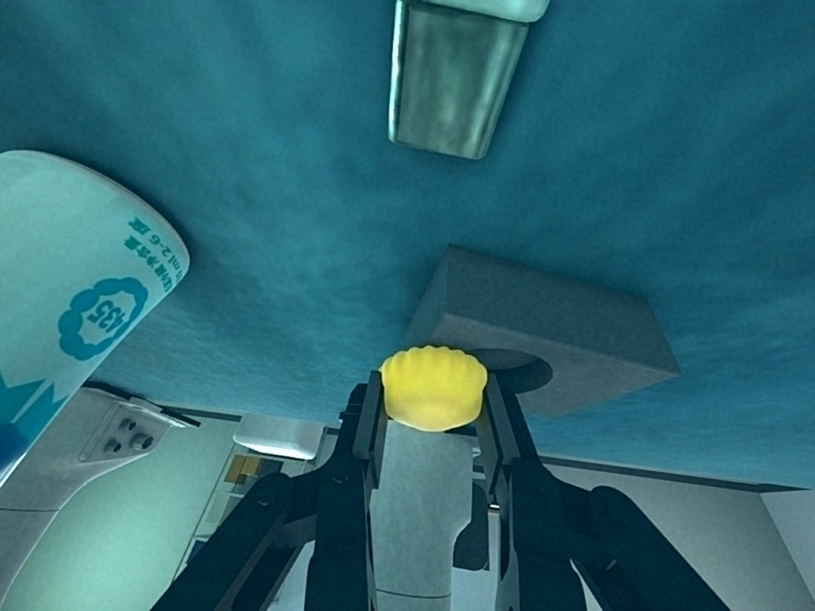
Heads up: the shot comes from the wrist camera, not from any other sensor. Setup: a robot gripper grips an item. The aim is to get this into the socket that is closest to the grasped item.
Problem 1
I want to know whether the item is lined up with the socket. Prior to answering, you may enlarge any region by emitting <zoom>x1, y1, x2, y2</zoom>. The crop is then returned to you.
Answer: <zoom>250, 160, 660, 570</zoom>
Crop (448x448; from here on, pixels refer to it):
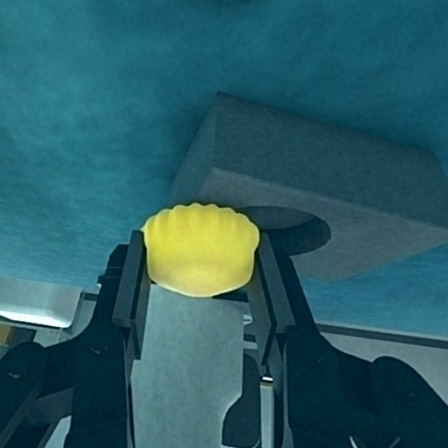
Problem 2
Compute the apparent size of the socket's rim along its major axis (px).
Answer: 128 px
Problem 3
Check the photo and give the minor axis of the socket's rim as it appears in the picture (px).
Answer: 51 px
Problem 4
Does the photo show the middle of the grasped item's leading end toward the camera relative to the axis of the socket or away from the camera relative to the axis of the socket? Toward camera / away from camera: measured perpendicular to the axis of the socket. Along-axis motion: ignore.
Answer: Toward
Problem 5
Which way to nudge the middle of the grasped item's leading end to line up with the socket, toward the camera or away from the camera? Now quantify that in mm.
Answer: Away, 5.0 mm
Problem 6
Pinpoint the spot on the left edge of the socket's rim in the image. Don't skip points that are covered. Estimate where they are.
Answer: (202, 231)
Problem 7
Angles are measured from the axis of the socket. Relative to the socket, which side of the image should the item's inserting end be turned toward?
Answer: Right
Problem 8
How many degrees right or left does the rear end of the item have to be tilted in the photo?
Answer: 5.5° left.
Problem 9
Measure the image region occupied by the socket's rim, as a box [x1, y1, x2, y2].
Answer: [203, 205, 331, 257]
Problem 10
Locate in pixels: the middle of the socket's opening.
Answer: (264, 235)
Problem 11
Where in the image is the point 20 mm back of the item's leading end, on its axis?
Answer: (199, 282)
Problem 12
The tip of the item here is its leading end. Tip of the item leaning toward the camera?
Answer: No
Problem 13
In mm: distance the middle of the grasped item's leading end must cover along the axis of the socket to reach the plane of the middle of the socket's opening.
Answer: 2.7 mm
